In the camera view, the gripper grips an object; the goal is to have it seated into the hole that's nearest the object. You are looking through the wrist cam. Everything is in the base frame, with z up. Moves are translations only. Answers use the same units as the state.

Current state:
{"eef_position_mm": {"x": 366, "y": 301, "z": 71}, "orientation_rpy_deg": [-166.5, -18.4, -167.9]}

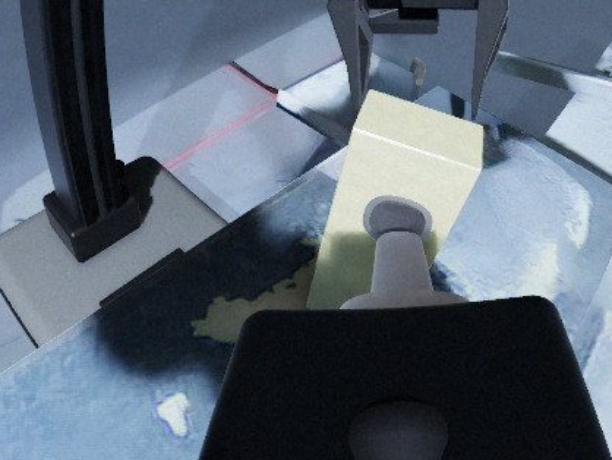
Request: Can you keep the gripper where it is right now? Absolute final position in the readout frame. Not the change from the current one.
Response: {"x": 366, "y": 301, "z": 71}

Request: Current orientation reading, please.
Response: [-166.5, -18.4, -167.9]
